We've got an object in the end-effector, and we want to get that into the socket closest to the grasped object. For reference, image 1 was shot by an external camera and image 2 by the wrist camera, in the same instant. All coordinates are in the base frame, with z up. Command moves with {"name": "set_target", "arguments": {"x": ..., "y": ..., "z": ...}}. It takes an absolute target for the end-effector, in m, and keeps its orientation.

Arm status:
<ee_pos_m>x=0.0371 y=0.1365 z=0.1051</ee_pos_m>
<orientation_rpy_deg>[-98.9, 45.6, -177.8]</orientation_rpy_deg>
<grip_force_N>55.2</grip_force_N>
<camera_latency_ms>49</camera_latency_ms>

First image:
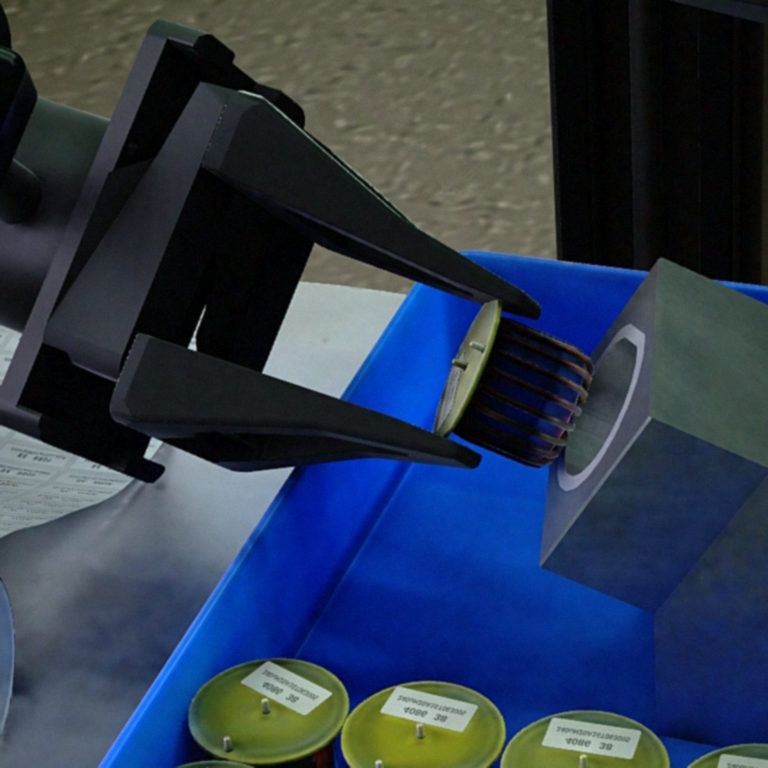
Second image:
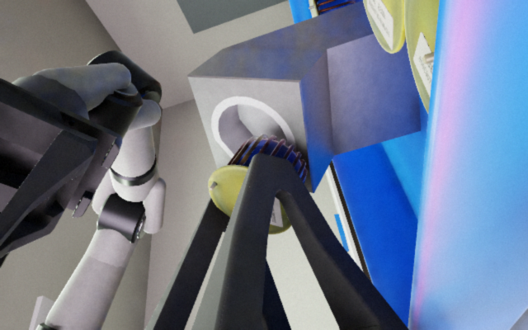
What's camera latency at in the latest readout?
49 ms

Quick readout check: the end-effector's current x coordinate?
0.0371

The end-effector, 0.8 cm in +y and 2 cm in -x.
{"name": "set_target", "arguments": {"x": 0.0171, "y": 0.1445, "z": 0.1051}}
